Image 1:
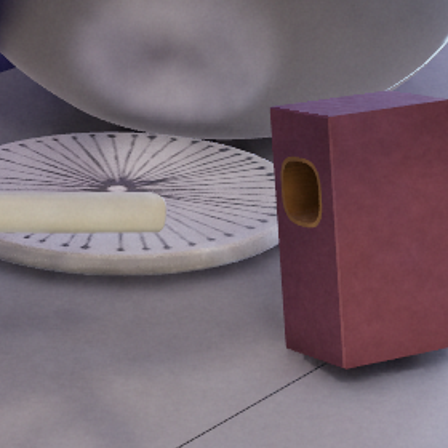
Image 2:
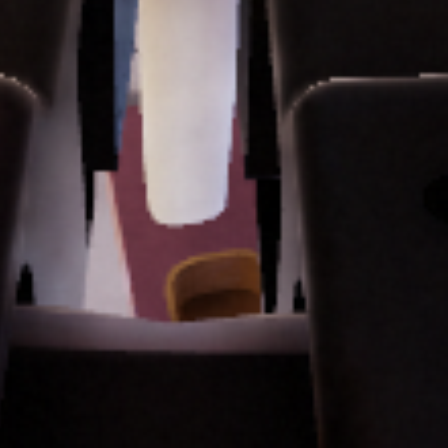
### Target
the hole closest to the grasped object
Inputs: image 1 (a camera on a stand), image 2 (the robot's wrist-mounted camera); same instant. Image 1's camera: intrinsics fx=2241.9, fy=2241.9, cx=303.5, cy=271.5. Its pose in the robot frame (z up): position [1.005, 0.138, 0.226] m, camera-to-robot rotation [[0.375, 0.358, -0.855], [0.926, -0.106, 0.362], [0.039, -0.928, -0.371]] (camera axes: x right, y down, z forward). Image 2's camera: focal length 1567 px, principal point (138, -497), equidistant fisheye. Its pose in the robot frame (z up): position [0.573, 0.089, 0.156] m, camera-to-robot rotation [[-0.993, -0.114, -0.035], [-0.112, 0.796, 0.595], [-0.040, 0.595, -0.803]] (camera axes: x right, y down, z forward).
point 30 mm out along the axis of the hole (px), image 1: (191, 209)
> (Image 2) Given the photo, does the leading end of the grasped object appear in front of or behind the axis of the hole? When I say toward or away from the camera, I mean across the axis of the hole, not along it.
in front
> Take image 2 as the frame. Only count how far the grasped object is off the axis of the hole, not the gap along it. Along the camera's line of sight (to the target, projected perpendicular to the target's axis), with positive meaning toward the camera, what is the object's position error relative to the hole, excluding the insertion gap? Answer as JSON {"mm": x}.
{"mm": 3.1}
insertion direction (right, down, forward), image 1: [0.86, -0.16, 0.48]
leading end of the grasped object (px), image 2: (186, 198)
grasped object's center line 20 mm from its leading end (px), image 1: (78, 214)
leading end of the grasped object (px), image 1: (157, 212)
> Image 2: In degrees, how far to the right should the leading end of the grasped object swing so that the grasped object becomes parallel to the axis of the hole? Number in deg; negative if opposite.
1
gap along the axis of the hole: 41.8 mm
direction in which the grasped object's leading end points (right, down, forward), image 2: [0.03, 0.73, 0.69]
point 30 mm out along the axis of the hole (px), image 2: (225, 216)
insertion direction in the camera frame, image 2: [0.04, 0.80, 0.59]
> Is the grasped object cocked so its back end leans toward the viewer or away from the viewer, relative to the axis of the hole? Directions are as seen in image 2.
toward
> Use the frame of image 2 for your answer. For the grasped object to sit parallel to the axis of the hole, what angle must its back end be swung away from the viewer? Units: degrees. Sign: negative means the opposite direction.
7
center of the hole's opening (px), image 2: (223, 295)
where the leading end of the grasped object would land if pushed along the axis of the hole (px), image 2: (188, 311)
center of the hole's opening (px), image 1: (301, 191)
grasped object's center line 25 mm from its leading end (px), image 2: (185, 130)
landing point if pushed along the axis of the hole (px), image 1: (313, 187)
